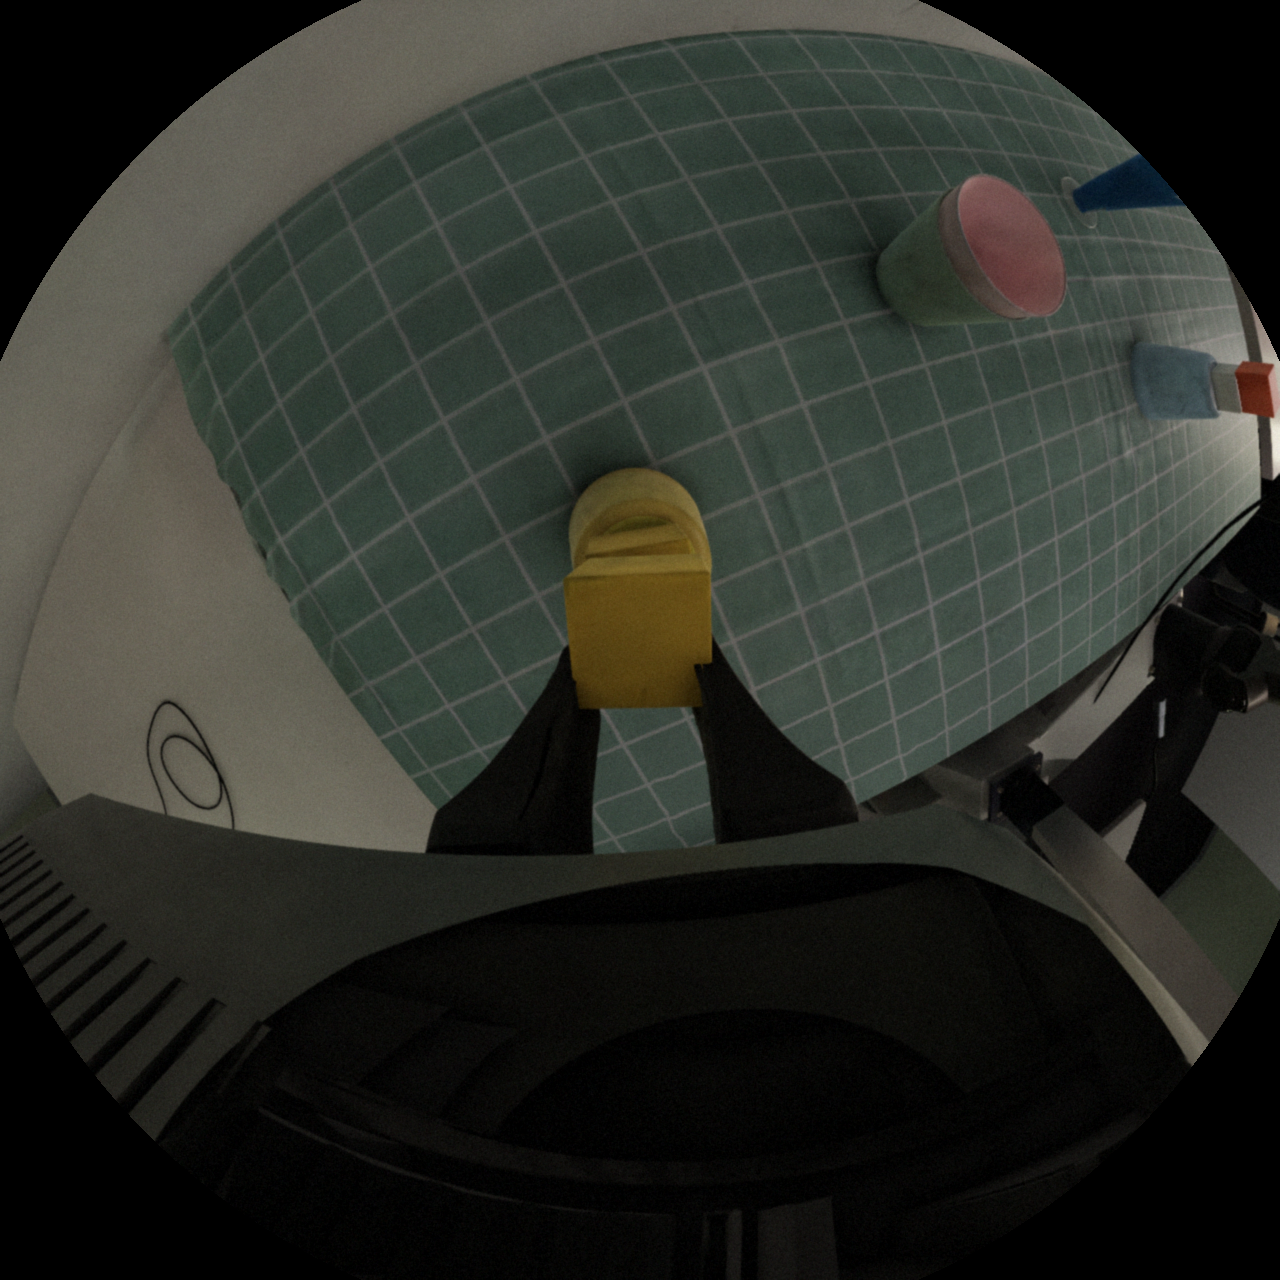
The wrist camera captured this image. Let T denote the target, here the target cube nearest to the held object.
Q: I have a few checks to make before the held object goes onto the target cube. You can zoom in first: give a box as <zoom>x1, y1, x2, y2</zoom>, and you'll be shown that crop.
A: <zoom>540, 470, 760, 690</zoom>
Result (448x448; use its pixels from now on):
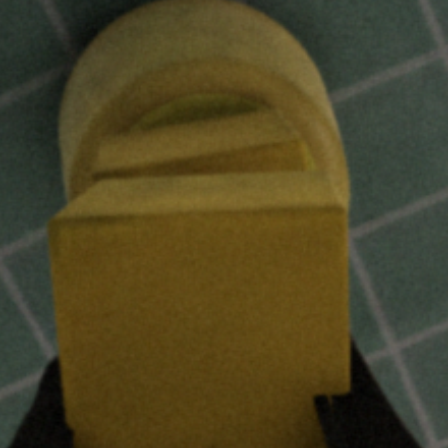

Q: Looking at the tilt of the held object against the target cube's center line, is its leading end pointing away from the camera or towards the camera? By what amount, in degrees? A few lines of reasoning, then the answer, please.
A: If it were straight, the held object would be seen about 19° from end-on
It's seen about 14° from end-on
Its tail end leans 19 - 14 = 5° towards the camera, so its leading end points away from the camera
So: 5 deg away

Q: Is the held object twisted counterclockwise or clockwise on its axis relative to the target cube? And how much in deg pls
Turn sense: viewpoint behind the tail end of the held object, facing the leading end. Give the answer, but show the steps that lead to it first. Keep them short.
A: Across its leading end, its midline runs from (104, 289) to (332, 282)
Matched to the target cube, that would run from (106, 301) to (331, 270)
So it's rolled about 6° clockwise
So: 6 deg clockwise

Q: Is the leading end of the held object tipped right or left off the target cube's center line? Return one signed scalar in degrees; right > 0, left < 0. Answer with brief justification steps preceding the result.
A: Leading end at (217, 285)
30 mm back along its center line: (204, 344)
If it were straight, that would be at (231, 364)
The difference has a component of 22.7 px left
At about 8.13 px/mm, that's 22.7 / 8.13 = 2.8 mm
Its tail end leans asin(2.8 / 30) = 5° that way, so its leading end points right
So: 5

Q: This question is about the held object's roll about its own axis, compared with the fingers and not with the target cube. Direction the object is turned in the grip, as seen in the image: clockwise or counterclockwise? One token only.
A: clockwise

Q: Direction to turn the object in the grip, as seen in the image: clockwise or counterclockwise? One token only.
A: counterclockwise
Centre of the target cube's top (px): (214, 256)
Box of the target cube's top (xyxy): [89, 138, 330, 368]
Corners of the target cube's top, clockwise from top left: (89, 173), (305, 138), (330, 335), (128, 368)
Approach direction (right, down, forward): [-0.04, -0.38, 0.92]
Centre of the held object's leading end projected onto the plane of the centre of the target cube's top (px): (213, 259)
